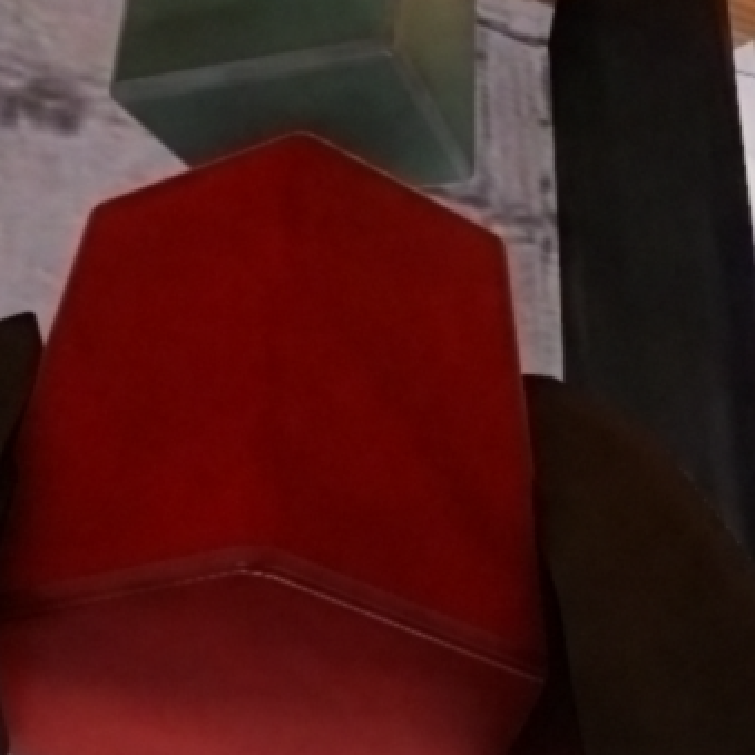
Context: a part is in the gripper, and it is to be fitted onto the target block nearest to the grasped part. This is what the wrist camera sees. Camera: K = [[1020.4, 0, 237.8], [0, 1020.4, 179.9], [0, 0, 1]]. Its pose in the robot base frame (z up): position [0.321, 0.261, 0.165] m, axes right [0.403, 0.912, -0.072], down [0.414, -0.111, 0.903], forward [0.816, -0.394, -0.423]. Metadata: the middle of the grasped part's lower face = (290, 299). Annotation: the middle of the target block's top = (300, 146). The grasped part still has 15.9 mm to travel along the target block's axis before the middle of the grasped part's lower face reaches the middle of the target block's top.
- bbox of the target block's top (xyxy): [101, 47, 479, 216]
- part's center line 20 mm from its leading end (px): (280, 478)
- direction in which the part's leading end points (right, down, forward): [0.08, -0.65, 0.76]
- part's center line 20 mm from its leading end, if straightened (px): (279, 513)
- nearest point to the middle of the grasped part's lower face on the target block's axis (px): (292, 293)
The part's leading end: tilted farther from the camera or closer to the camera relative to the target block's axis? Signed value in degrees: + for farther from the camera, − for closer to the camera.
24
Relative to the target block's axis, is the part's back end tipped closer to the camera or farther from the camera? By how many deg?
24° closer
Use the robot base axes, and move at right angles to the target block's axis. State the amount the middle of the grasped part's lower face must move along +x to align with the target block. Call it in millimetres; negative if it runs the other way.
-2
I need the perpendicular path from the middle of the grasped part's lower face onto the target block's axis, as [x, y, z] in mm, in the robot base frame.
[-1.5, 0.8, 0.0]
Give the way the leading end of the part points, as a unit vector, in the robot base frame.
[0.38, -0.15, -0.91]
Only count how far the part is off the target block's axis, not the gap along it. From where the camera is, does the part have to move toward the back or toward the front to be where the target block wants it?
front
